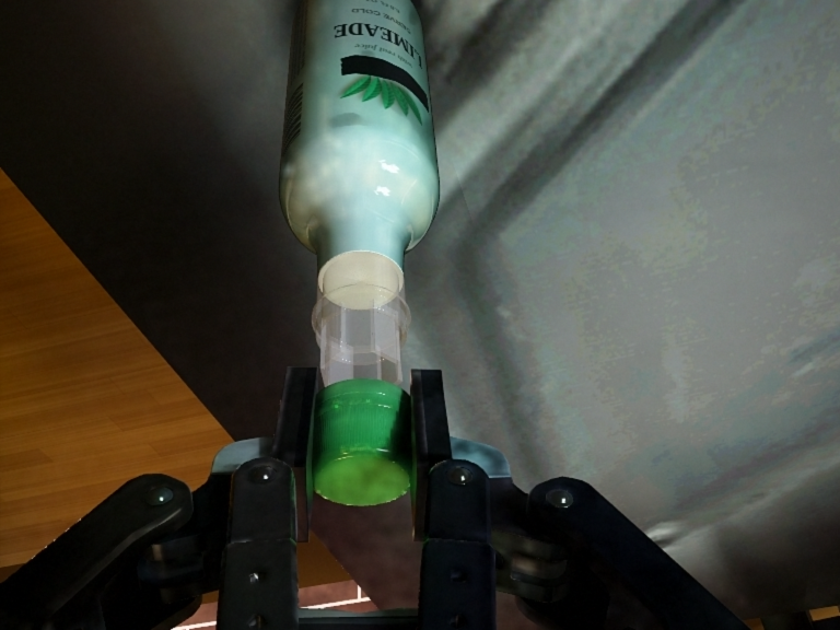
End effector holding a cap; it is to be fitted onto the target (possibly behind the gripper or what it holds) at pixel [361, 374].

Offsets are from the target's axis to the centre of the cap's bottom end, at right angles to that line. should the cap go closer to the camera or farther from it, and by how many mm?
closer to the camera, 2.0 mm
